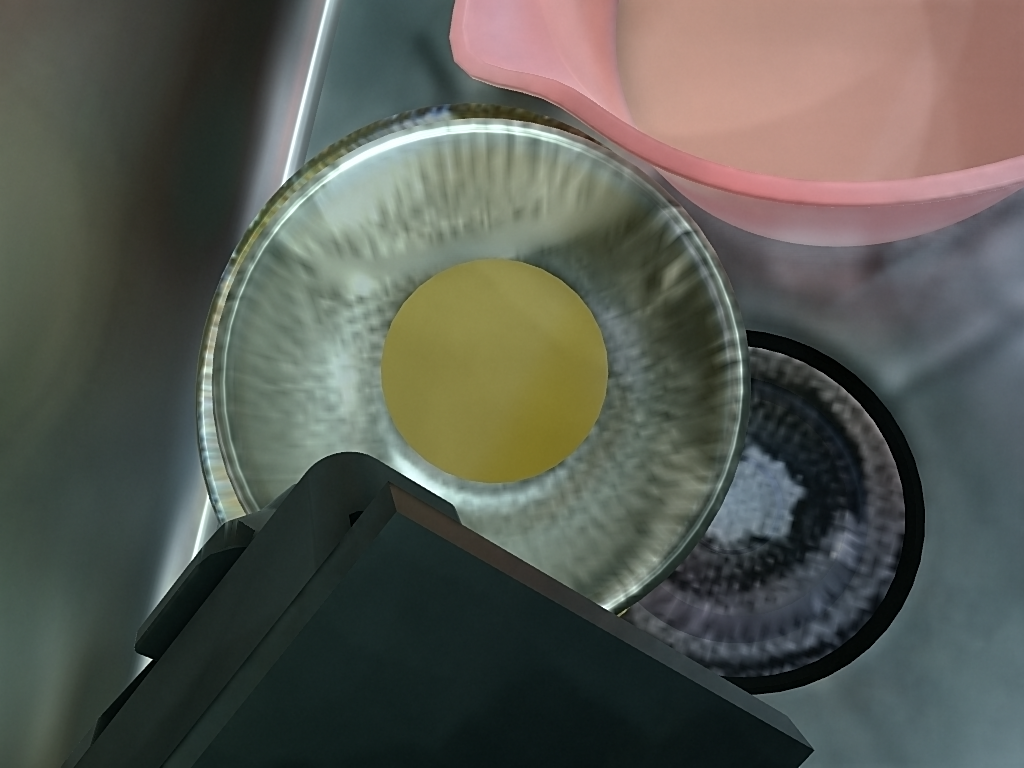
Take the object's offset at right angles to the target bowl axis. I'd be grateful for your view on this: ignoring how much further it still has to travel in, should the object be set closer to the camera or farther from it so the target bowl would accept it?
farther

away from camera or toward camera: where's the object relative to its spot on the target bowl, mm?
toward camera, 25 mm

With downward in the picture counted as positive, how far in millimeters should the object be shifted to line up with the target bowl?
-1 mm

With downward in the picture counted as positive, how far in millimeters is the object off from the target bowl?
+1 mm

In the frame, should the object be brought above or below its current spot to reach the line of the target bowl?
Above

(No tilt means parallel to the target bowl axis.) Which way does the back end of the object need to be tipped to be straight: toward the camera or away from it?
The back end needs to be tipped away from the camera.

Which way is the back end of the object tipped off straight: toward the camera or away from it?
The back end is tipped toward the camera.

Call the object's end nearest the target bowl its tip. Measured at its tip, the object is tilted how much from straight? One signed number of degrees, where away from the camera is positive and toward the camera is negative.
+21.0°

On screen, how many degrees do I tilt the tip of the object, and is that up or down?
6.8°, up
